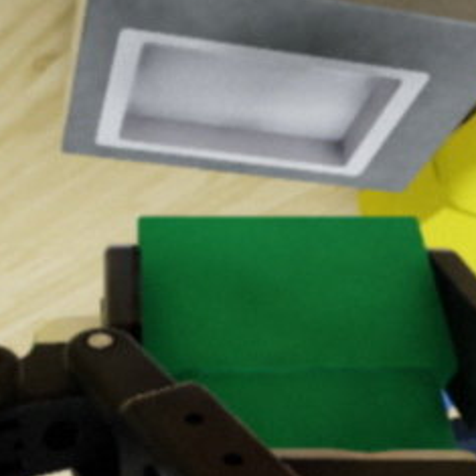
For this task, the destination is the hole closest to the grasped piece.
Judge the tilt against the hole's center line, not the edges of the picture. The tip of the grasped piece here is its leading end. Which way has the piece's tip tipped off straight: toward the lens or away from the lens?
Away from the lens, by 4°.

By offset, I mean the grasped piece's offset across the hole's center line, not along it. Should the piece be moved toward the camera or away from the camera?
toward the camera

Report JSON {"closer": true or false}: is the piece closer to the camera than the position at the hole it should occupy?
{"closer": false}

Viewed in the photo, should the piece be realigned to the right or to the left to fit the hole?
Right

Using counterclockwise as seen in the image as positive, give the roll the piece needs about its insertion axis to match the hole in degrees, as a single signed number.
-10

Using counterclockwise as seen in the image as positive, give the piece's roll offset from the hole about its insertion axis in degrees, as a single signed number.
10

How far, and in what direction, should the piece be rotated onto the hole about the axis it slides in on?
10 degrees clockwise
